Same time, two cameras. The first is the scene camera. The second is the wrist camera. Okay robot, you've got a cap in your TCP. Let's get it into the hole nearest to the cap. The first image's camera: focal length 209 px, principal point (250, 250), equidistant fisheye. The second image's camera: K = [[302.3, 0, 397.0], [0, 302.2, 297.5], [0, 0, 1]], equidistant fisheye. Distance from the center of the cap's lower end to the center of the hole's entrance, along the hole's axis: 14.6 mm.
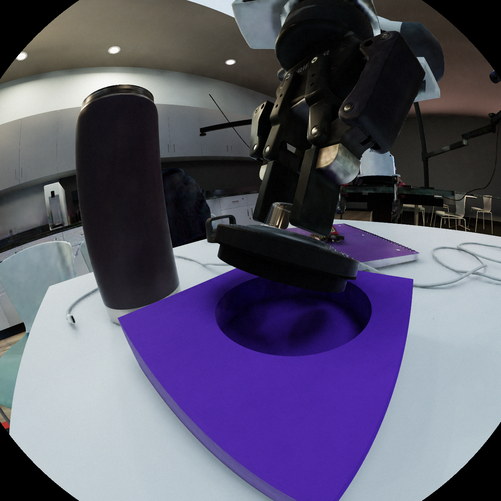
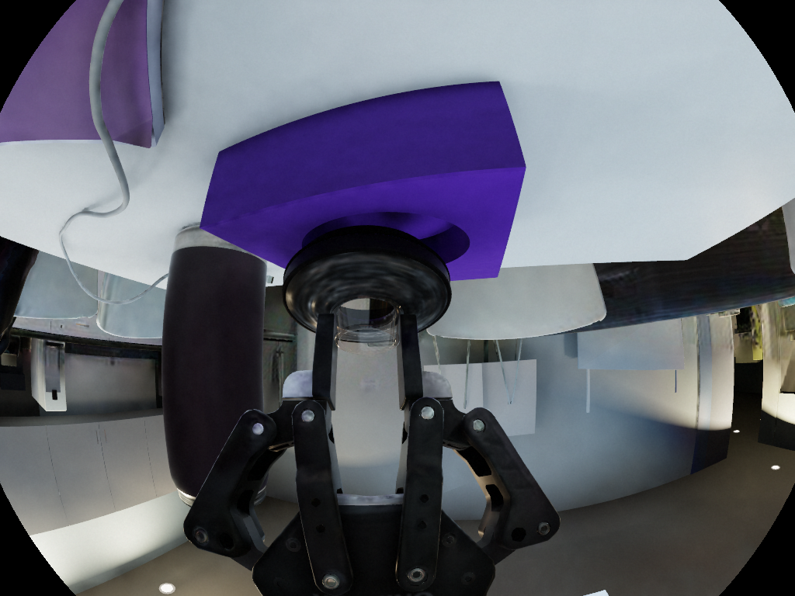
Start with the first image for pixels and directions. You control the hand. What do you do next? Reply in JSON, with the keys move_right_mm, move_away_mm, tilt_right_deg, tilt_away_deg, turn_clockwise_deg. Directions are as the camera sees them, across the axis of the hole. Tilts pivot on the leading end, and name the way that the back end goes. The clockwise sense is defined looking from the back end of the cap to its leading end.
{"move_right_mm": 5.6, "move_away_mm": -7.6, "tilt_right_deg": -18, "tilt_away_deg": -14, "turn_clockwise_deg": 0}
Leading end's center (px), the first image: (281, 270)
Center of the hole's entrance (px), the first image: (293, 300)
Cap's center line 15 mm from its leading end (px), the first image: (288, 243)
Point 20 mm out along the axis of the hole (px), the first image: (292, 265)
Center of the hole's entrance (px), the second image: (385, 250)
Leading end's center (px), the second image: (366, 279)
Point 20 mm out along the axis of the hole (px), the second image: (386, 289)
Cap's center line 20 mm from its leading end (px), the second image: (366, 315)
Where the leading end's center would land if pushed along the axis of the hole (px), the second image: (366, 250)
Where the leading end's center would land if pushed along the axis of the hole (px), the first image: (282, 294)
